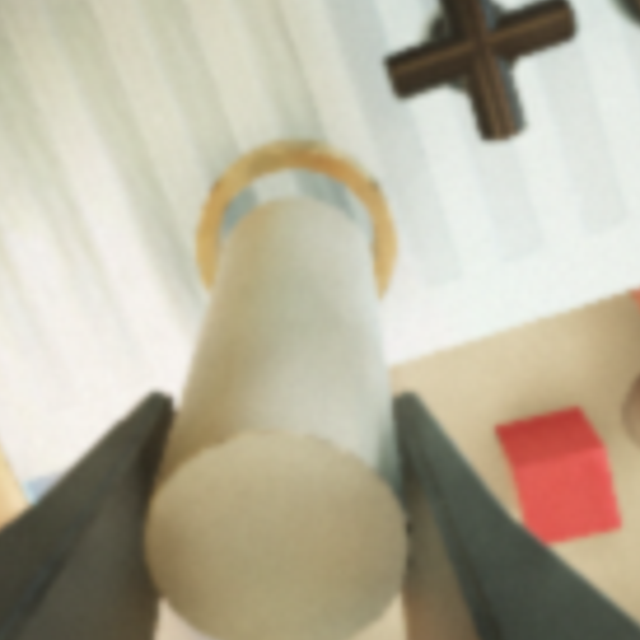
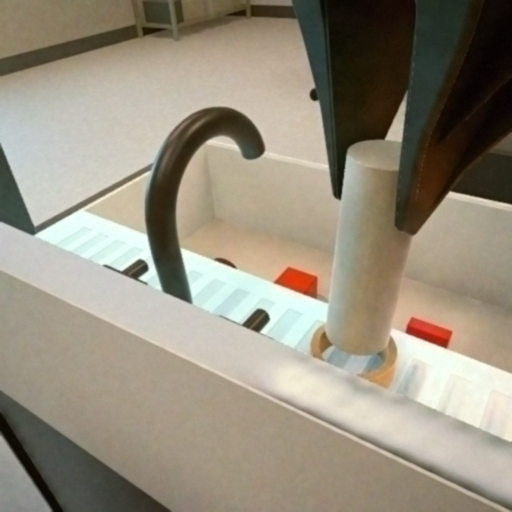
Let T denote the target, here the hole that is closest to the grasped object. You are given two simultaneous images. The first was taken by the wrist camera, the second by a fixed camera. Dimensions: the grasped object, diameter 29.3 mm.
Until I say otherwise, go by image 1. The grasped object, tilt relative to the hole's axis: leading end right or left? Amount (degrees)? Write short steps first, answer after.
Leading end at (296, 268)
50 mm back along its center line: (288, 387)
If it were straight, that would be at (291, 365)
The difference has a component of 2.8 px left
At about 6.9 px/mm, that's 2.8 / 6.9 = 0.4 mm
Its tail end leans asin(0.4 / 50) = 0° that way
So: 0°

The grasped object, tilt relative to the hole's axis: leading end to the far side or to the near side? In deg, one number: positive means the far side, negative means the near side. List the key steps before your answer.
If it were straight, the grasped object would be seen about 16° from end-on
It's seen about 20° from end-on
Its tail end leans 20 - 16 = 4° to the far side, so its leading end points to the near side
So: -4

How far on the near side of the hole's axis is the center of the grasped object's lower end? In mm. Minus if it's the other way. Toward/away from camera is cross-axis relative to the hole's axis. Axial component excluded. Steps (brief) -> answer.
Image 1: leading end at (296, 268), hole at (296, 249)
Image 2: leading end at (356, 333), hole at (353, 346)
Let g be the gap along the axis, d the offset away from image 1's camera, and s the offset to the right in image 1
s ≈ 0.2 mm
In image 1 it looks 3.6 mm out along the axis: 0.26 g + 0.97 d = 3.6
In image 2 it looks 6.1 mm out along the axis: 0.69 g + 0.53 d + 0.5 s = 6.1
Solving: g = 7.4 mm, d = 1.7 mm
So: -1.7
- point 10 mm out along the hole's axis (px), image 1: (295, 263)
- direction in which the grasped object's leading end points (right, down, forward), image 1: [0.05, -0.35, 0.94]
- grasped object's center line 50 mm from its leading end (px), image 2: (372, 243)
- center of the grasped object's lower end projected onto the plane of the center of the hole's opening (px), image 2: (355, 344)
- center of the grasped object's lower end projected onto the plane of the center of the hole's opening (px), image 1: (296, 258)
